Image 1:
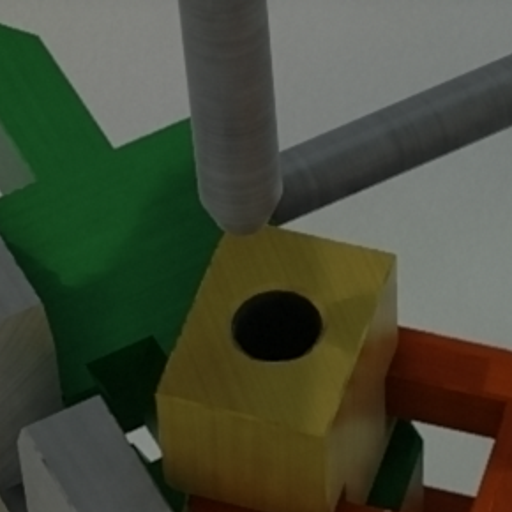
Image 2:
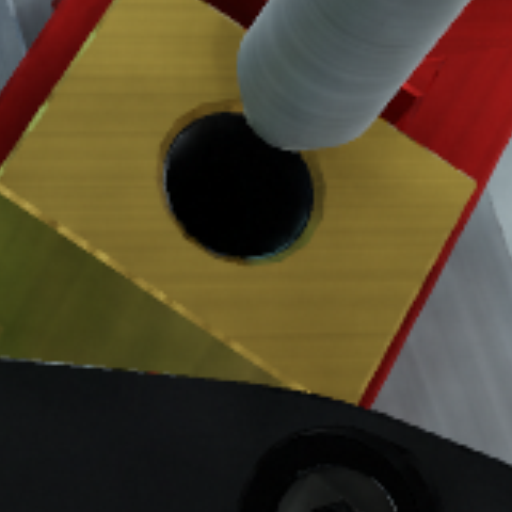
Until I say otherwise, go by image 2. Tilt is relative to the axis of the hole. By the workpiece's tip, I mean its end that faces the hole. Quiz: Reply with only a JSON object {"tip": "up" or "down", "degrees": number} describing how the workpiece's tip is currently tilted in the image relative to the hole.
{"tip": "up", "degrees": 2}
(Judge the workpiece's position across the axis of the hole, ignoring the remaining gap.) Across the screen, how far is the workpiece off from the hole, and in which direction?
2 mm to the left
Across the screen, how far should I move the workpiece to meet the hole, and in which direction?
2 mm to the right
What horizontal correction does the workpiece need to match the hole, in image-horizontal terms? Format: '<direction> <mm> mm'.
right 2 mm
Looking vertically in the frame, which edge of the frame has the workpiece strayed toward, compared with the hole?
The bottom edge
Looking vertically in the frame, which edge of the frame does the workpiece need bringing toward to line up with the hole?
The top edge
